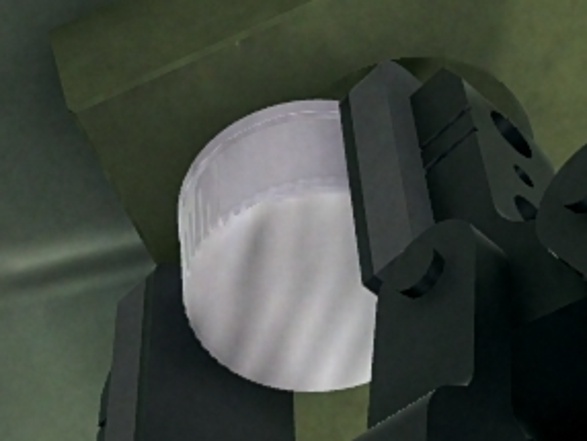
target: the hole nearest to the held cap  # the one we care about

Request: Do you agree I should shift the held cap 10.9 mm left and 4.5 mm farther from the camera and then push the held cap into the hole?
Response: No. That move goes the wrong way. Swing the held cap's rear end 9° right, pivoting on its leading end. Move the held cap 10.9 mm right and 4.5 mm farther from the camera. Then guide it straight in.
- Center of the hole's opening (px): (399, 183)
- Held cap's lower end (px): (310, 208)
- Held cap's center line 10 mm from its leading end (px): (319, 261)
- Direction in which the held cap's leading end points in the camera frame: [-0.14, -0.63, 0.77]
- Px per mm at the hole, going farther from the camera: 6.4
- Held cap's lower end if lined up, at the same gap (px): (405, 196)
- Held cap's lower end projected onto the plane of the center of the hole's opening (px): (305, 195)
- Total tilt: 9°
